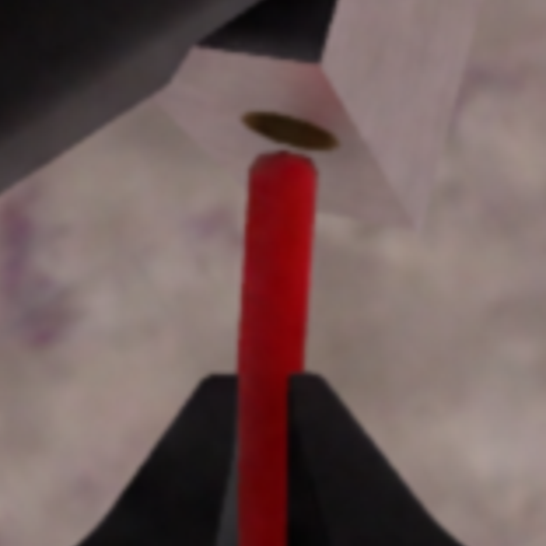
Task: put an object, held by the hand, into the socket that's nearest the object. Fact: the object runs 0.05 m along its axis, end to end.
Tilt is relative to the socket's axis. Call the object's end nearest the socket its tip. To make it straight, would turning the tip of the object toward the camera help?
No

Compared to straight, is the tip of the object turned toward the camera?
Yes

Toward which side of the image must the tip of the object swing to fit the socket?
Right

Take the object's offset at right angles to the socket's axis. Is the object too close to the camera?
Yes.

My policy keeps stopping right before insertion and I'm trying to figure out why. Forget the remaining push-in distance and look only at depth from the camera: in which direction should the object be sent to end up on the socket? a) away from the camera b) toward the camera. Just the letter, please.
a
